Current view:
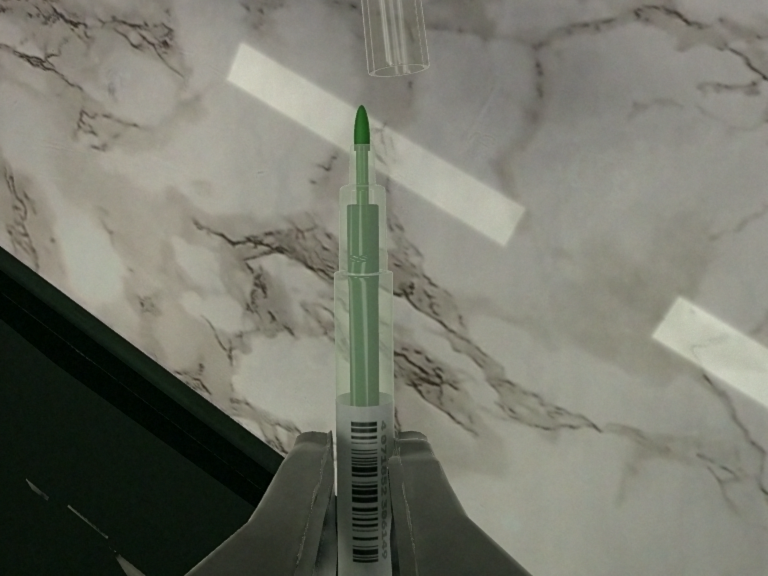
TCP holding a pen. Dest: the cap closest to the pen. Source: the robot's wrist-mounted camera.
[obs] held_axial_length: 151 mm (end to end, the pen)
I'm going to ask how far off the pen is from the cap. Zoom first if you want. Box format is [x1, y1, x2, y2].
[210, 10, 480, 280]
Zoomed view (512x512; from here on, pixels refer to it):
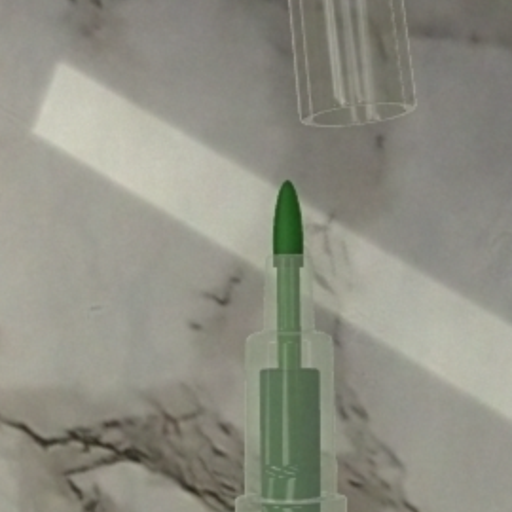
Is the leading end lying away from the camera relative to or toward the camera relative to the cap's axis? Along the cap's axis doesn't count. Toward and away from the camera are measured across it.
toward
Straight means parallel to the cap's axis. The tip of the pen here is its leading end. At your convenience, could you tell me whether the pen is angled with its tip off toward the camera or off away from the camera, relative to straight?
Toward
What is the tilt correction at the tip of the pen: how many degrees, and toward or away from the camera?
4° away from the camera
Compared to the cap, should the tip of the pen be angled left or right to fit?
Left.
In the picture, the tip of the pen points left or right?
right
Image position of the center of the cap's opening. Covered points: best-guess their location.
(358, 114)
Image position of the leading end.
(287, 179)
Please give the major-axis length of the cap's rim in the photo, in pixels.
95
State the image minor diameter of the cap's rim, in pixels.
16
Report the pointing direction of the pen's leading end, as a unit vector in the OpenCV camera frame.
[-0.01, -0.99, -0.14]
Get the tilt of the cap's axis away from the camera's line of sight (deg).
80
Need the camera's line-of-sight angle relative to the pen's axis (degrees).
86
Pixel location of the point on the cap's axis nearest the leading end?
(366, 184)
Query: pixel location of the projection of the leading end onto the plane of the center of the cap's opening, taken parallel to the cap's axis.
(278, 105)
